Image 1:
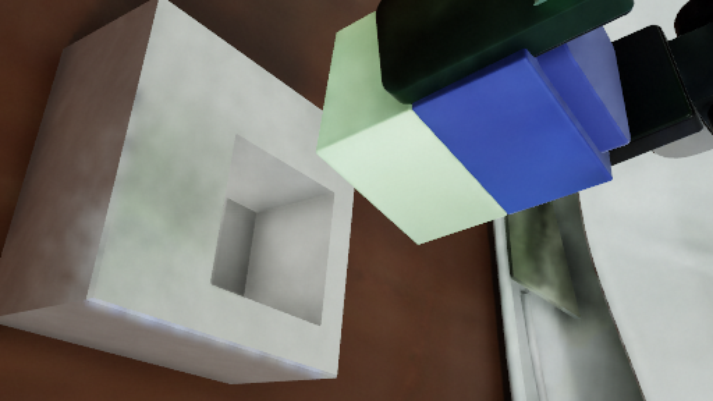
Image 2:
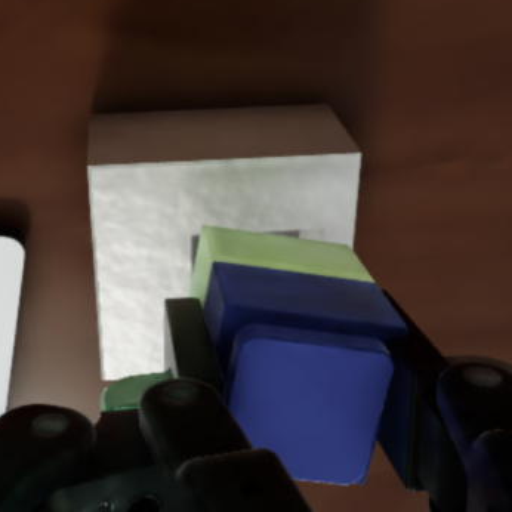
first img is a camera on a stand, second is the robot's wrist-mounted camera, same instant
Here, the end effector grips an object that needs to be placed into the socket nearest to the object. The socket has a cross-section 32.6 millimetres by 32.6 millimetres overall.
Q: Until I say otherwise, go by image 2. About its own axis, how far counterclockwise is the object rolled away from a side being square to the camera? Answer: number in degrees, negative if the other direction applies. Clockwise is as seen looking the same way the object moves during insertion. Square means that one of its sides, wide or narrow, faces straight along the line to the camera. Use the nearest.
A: -31

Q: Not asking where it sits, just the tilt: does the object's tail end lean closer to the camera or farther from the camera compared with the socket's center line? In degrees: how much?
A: 7° closer

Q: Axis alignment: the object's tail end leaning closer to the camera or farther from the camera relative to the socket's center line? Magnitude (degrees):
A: 7° closer

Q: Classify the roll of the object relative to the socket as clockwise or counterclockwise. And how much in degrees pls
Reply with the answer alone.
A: 11° clockwise

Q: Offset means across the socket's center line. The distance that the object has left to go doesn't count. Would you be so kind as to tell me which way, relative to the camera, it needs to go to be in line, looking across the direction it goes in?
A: Away from the camera

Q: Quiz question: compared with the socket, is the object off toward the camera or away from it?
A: Toward it

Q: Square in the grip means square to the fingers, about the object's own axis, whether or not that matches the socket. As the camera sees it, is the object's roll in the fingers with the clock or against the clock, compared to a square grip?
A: with the clock
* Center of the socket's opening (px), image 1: (279, 233)
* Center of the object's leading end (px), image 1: (376, 138)
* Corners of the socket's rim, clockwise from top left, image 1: (235, 133), (334, 192), (320, 326), (210, 284)
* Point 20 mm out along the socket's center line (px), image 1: (353, 216)
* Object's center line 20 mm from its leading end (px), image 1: (465, 99)
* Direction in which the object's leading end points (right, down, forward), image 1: [-0.79, 0.31, 0.53]
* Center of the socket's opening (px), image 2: (256, 289)
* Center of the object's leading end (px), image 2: (261, 302)
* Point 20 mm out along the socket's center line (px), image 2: (270, 335)
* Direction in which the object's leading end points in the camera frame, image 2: [-0.05, -0.33, 0.94]
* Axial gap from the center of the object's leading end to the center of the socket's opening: 27.2 mm
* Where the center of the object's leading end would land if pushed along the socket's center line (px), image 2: (242, 242)
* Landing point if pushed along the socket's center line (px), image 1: (275, 168)

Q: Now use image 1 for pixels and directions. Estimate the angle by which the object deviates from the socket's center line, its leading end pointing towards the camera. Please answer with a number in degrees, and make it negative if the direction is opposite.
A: 4

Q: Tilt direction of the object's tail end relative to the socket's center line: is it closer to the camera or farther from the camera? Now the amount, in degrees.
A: 4° farther
